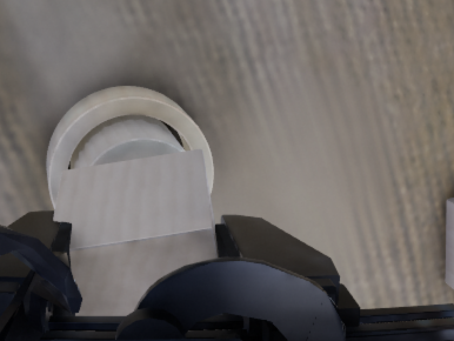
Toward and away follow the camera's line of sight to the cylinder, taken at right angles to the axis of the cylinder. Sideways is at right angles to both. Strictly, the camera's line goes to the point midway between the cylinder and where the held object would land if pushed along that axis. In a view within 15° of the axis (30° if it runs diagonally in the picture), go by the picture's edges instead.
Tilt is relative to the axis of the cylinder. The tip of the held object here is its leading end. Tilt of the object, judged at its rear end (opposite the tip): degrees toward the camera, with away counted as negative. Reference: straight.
-8°
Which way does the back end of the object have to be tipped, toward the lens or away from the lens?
Toward the lens
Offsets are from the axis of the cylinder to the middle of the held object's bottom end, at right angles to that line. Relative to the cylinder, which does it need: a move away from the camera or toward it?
away
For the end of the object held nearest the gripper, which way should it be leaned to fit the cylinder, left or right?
right
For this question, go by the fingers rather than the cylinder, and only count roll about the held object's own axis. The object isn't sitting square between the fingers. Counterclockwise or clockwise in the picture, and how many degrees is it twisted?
Counterclockwise, 10°
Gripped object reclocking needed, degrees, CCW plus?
-10°
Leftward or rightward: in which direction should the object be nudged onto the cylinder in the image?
Rightward
